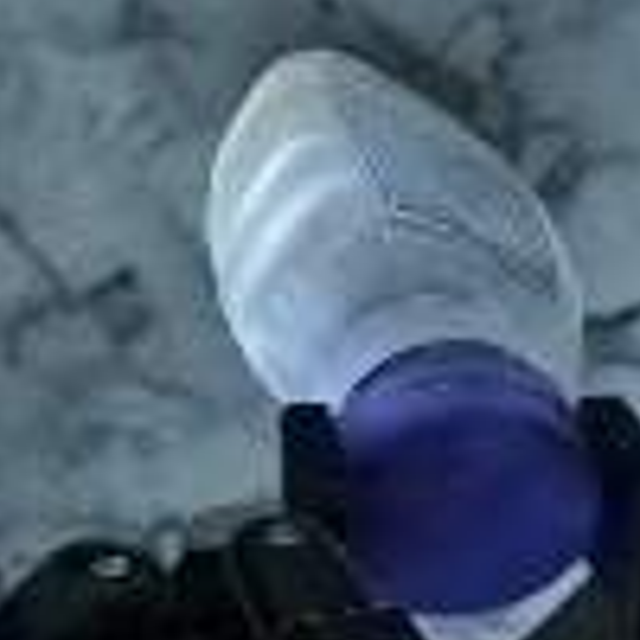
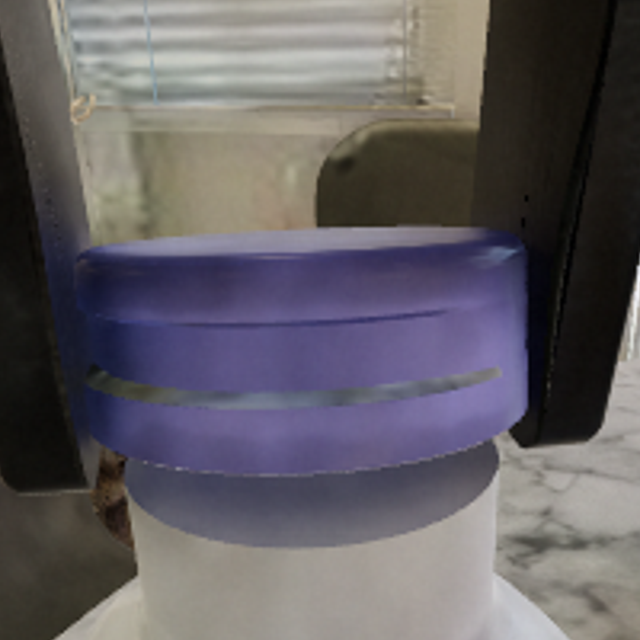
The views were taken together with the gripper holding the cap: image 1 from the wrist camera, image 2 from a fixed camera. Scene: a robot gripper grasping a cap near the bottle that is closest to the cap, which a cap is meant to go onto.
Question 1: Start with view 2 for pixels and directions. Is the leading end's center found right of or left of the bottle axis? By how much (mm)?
0.0 mm
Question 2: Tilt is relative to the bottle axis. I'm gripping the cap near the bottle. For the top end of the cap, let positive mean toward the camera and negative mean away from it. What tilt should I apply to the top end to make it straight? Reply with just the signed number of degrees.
8
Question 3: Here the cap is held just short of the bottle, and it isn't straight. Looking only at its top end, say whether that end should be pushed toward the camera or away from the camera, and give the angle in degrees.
Toward the camera, 8°
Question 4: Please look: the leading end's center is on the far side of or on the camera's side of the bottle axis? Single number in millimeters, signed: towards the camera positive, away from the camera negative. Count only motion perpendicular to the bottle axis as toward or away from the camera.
0.0
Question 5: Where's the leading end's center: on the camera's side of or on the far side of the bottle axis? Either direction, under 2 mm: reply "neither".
neither
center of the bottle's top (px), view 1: (447, 442)
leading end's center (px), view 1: (452, 458)
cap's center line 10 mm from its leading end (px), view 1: (462, 506)
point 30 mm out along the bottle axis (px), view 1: (484, 568)
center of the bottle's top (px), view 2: (311, 448)
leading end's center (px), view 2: (309, 406)
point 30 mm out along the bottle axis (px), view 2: (294, 109)
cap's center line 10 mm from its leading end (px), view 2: (303, 297)
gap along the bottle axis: 4.4 mm
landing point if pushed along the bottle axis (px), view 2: (311, 448)
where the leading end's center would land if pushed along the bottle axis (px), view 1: (447, 442)
